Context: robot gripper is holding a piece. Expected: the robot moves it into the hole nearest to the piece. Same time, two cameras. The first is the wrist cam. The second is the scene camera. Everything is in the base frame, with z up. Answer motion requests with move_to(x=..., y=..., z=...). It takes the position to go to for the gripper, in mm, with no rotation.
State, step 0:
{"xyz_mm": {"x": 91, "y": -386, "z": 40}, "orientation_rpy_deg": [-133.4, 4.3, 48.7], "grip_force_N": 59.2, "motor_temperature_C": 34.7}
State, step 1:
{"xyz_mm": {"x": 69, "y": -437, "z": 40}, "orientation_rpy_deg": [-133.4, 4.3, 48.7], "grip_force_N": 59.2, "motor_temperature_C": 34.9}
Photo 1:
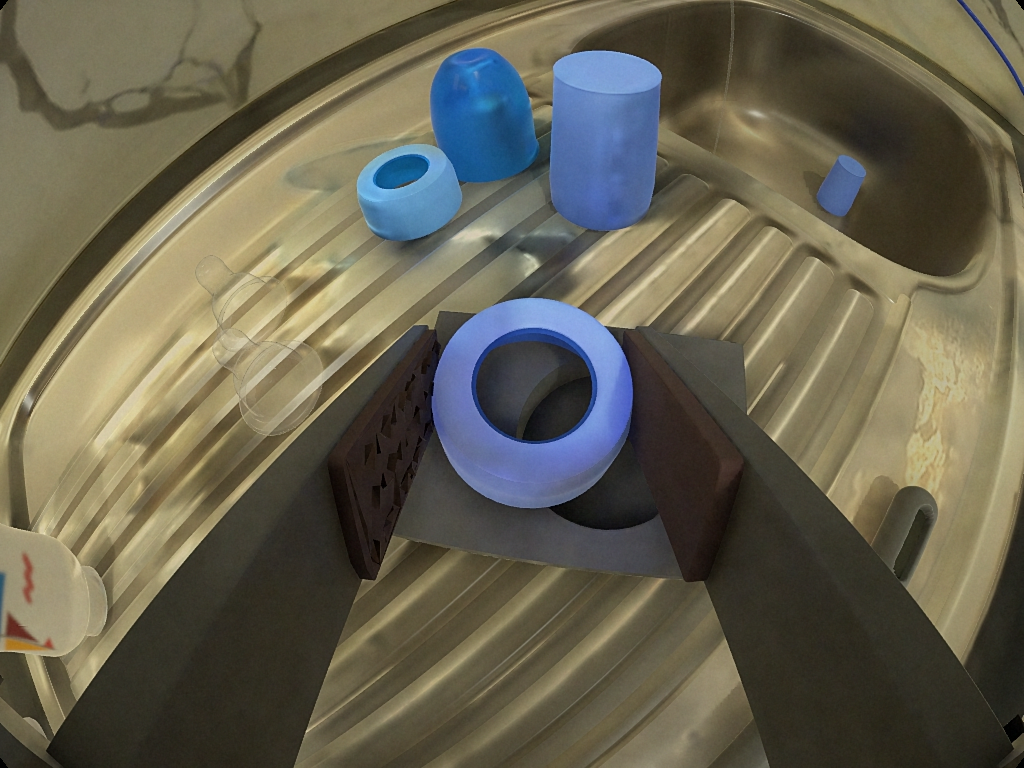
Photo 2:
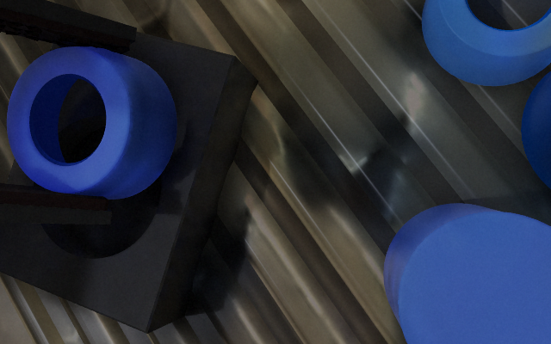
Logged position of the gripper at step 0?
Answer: {"x": 91, "y": -386, "z": 40}
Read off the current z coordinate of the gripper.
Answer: 40 mm
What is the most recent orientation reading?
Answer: [-133.4, 4.3, 48.7]
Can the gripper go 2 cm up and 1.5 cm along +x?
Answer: move_to(x=84, y=-437, z=60)
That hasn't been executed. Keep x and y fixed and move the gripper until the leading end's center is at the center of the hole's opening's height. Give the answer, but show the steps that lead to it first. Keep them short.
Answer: Now at {"x": 69, "y": -437, "z": 40}
Move by {"x": 0, "y": 0, "z": -3}
x: 69 + 0 = 69
y: -437 + 0 = -437
z: 40 - 3 = 37
=> move_to(x=69, y=-437, z=37)
